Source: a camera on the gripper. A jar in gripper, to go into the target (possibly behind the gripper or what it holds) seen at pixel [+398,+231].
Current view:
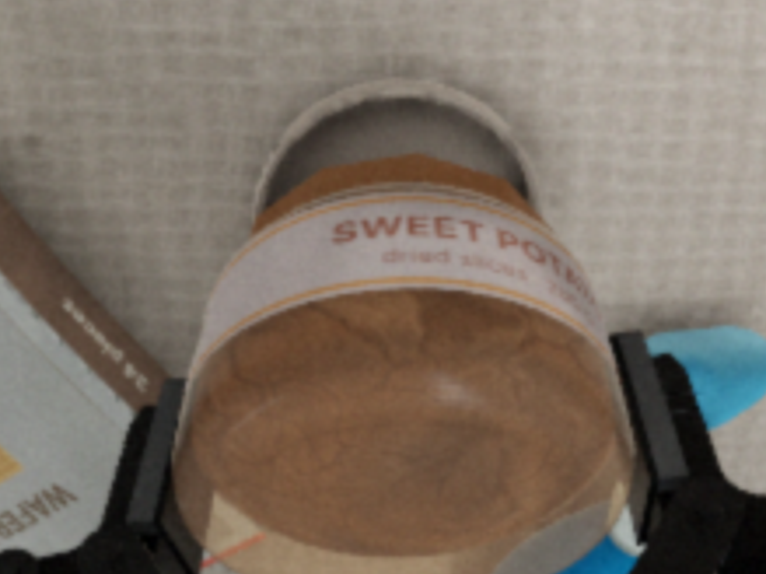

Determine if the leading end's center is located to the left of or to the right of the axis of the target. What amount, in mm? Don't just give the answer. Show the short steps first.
Leading end at [400, 293], target at [398, 231]
Gap along the axis ≈ 42.0 mm
Pushed straight in, it lands at [396, 220]
Its miss has a component of 1.2 px to the left
Scale that way ≈ 3.59 px/mm
Offset = 1.2 / 3.59 = 0.3 mm
So: 0.3 mm left

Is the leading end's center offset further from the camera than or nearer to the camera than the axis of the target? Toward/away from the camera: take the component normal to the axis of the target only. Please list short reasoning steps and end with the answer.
Leading end at [400, 293], target at [398, 231]
Gap along the axis ≈ 42.0 mm
Pushed straight in, it lands at [396, 220]
Its miss has a component of 10.9 px nearer to the camera
Scale that way ≈ 3.27 px/mm
Offset = 10.9 / 3.27 = 3.3 mm
So: nearer

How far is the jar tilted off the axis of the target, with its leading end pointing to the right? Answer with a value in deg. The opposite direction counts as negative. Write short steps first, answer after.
Leading end at [400, 293]
50 mm back along its center line: [403, 470]
If it were straight, that would be at [406, 427]
The difference has a component of 4.6 px to the left
At about 5.59 px/mm, that's 4.6 / 5.59 = 0.8 mm
Its back end leans asin(0.8 / 50) = 1° that way, so its leading end points to the right
So: 1

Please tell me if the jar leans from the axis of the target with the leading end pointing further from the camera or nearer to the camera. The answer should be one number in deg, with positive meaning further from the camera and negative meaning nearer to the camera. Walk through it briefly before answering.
Leading end at [400, 293]
50 mm back along its center line: [403, 470]
If it were straight, that would be at [406, 427]
The difference has a component of 47.9 px further from the camera
At about 4.16 px/mm, that's 47.9 / 4.16 = 11.5 mm
Its back end leans asin(11.5 / 50) = 13° that way, so its leading end points nearer to the camera
So: -13

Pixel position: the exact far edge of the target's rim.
[404, 348]

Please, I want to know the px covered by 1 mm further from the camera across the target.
3.2

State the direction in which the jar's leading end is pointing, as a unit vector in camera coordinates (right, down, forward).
[0.04, -0.47, 0.88]

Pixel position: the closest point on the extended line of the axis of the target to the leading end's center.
[402, 305]
